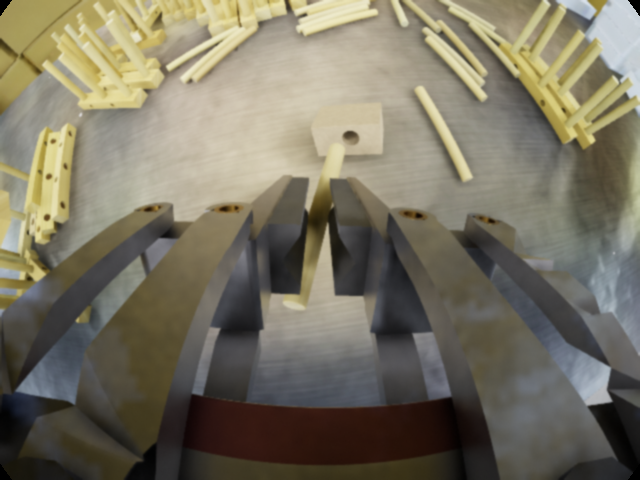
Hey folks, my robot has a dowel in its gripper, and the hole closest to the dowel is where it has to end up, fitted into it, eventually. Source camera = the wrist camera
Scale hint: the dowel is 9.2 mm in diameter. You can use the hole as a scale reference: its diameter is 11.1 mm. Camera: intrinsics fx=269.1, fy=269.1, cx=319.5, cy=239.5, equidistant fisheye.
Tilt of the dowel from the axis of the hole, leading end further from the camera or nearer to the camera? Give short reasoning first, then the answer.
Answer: Leading end at (337, 149)
50 mm back along its center line: (318, 216)
If it were straight, that would be at (319, 212)
The difference has a component of 4.8 px further from the camera
At about 1.43 px/mm, that's 4.8 / 1.43 = 3.4 mm
Its tail end leans asin(3.4 / 50) = 4° that way, so its leading end points nearer to the camera
Final answer: nearer
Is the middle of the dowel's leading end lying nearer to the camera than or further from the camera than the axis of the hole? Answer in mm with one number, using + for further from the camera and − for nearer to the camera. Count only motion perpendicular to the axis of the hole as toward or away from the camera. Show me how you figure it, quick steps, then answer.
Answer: Leading end at (337, 149), hole at (350, 138)
Gap along the axis ≈ 21.4 mm
Pushed straight in, it lands at (342, 130)
Its miss has a component of 5.3 px nearer to the camera
Scale that way ≈ 1.3 px/mm
Offset = 5.3 / 1.3 = 4.1 mm
Final answer: -4.1
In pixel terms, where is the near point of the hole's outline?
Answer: (352, 131)
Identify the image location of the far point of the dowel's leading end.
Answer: (335, 155)
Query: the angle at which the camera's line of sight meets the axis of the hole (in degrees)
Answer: 33
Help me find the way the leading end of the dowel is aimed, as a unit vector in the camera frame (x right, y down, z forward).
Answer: [0.21, -0.83, 0.52]
